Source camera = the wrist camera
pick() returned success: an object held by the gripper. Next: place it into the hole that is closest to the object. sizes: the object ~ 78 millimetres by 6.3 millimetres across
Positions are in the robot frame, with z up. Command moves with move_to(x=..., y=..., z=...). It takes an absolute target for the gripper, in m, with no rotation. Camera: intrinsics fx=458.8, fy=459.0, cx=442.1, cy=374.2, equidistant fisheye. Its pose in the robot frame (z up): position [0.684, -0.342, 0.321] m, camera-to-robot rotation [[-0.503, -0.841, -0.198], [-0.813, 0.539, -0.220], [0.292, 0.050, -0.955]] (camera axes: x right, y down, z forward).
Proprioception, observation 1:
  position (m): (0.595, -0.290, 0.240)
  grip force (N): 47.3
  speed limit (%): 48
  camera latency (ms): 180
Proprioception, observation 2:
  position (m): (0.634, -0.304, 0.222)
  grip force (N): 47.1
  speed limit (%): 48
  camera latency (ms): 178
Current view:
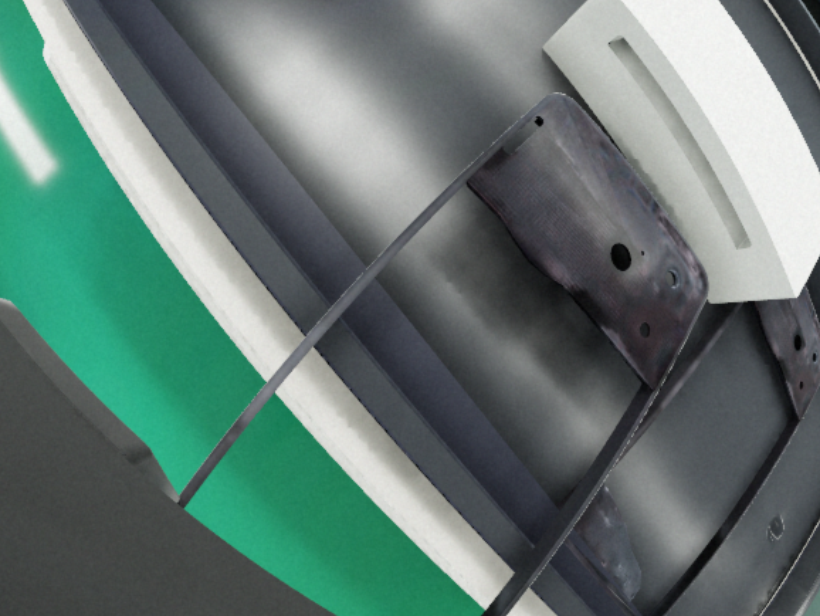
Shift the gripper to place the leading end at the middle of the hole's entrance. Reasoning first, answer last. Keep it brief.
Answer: Now at (0.634, -0.304, 0.222)
Move by (0.007, -0.021, 0.008)
x: 0.634 + 0.007 = 0.641
y: -0.304 - 0.021 = -0.325
z: 0.222 + 0.008 = 0.230
Answer: move_to(x=0.641, y=-0.325, z=0.230)
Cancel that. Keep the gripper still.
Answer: move_to(x=0.634, y=-0.304, z=0.222)
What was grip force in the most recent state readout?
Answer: 47.1 N
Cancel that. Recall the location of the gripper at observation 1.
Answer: (0.595, -0.290, 0.240)
